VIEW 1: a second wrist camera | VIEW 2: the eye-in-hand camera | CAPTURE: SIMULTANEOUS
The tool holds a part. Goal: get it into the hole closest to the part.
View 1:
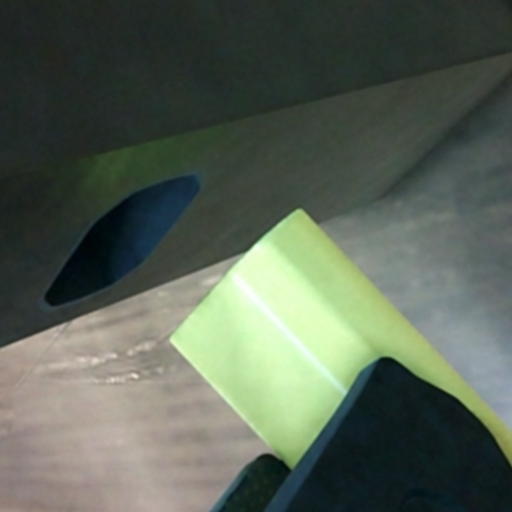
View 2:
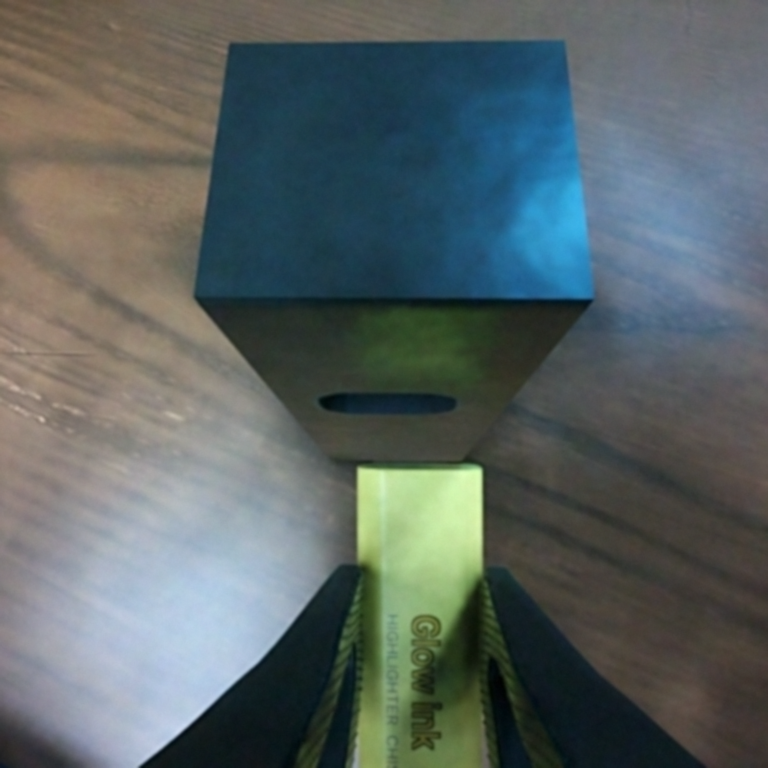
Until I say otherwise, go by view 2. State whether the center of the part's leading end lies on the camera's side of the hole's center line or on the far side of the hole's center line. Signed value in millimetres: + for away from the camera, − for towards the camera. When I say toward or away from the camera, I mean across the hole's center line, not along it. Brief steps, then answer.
View 2: leading end at x=419, y=466, hole at x=387, y=404
View 1: leading end at x=232, y=276, hole at x=121, y=243
Let g be the gap along the axis, d the offset away from view 2's camera, and s the offset to the right in view 2
s ≈ 6.2 mm
In view 2 it looks 12.0 mm out along the axis: 0.97 g + 0.25 d - 0.01 s = 12.0
In view 1 it looks 8.7 mm across the axis (right is positive): 0.8 d + 0.6 s = 8.7
Solving: g = 10.8 mm, d = 6.2 mm
Answer: 6.2
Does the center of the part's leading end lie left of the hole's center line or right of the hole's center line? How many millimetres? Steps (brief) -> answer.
Leading end at x=419, y=466, hole at x=387, y=404
Gap along the axis ≈ 10.8 mm
Pushed straight in, it lands at x=419, y=412
Its miss has a component of 31.7 px right
Scale that way ≈ 5.08 px/mm
Offset = 31.7 / 5.08 = 6.2 mm
Answer: 6.2 mm right
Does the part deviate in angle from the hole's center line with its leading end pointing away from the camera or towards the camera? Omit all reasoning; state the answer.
Towards
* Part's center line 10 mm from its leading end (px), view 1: x=291, y=338
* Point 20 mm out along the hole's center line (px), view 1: x=211, y=385
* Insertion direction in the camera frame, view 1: [-0.55, -0.80, 0.22]
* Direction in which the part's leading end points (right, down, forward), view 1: [-0.69, -0.72, 0.06]
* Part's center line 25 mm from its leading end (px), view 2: x=419, y=596
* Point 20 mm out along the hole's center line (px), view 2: x=385, y=512
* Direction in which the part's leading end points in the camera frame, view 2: [0.00, -1.00, 0.07]
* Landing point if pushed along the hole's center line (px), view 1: x=183, y=201
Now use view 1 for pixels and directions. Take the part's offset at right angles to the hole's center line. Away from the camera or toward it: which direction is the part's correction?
Away from the camera.
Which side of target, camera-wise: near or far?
Near.
